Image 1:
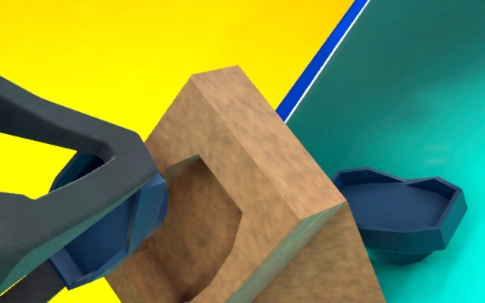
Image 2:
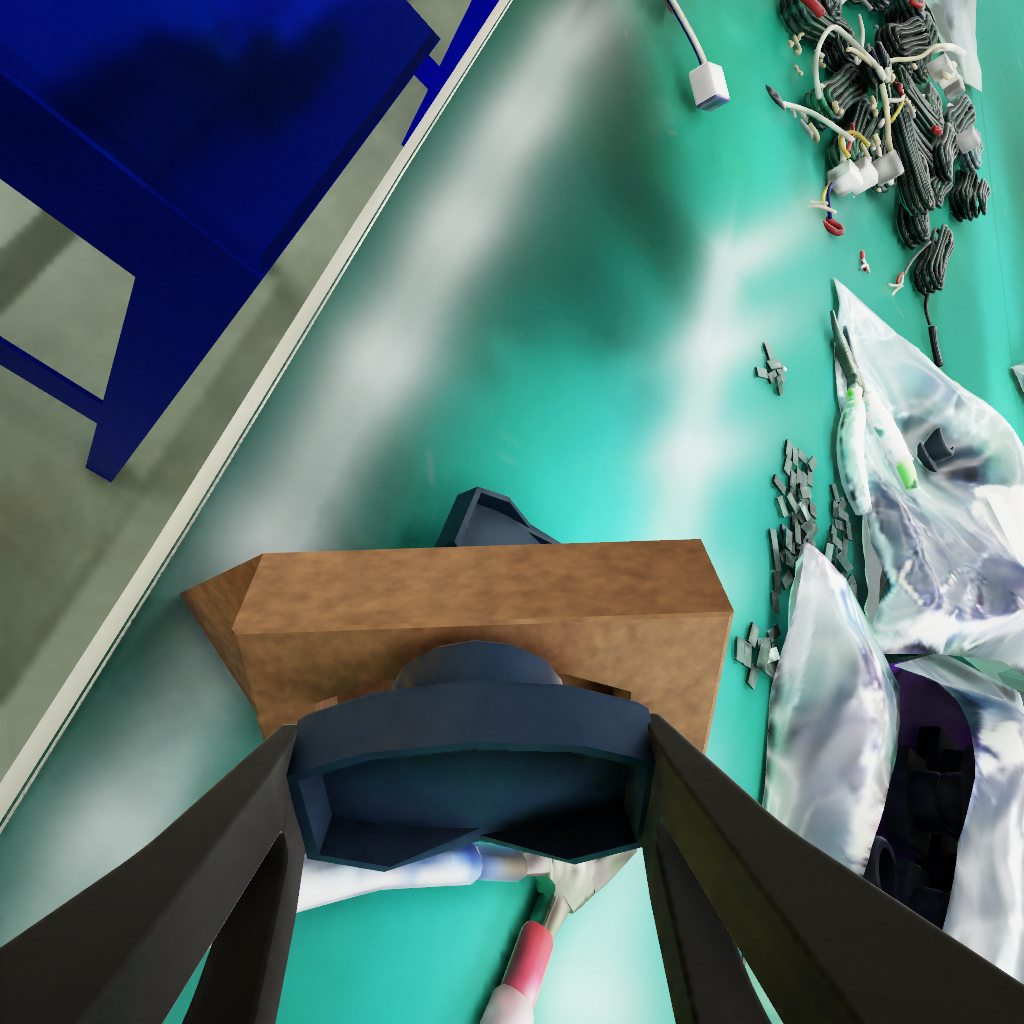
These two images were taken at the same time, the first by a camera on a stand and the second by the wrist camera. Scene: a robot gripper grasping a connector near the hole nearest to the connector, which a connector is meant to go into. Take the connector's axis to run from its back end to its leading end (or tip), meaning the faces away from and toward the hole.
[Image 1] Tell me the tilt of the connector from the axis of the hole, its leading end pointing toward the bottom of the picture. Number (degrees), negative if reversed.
-2
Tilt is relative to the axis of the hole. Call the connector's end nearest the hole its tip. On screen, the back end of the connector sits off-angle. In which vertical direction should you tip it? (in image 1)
Up
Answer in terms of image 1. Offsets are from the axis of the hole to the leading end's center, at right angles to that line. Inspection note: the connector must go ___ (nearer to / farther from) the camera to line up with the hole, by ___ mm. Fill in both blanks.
Nearer to, 5.9 mm
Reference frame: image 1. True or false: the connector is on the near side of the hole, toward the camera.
False
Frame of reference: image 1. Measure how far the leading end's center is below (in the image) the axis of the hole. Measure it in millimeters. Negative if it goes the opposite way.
-15.5
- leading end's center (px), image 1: (140, 197)
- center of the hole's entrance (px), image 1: (175, 238)
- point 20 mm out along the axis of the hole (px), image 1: (128, 256)
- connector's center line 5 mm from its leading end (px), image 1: (129, 201)
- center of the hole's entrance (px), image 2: (475, 741)
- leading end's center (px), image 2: (477, 687)
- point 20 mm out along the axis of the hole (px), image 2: (475, 841)
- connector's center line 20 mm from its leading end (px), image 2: (476, 791)
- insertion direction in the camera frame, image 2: [-0.04, -0.54, 0.84]
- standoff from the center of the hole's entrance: 2.6 mm
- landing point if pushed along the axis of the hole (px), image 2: (477, 675)
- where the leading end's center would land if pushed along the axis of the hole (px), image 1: (146, 195)
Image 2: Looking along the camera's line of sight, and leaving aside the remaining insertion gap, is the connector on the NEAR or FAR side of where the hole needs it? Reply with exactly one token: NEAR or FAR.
NEAR
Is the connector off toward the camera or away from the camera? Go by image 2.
toward the camera
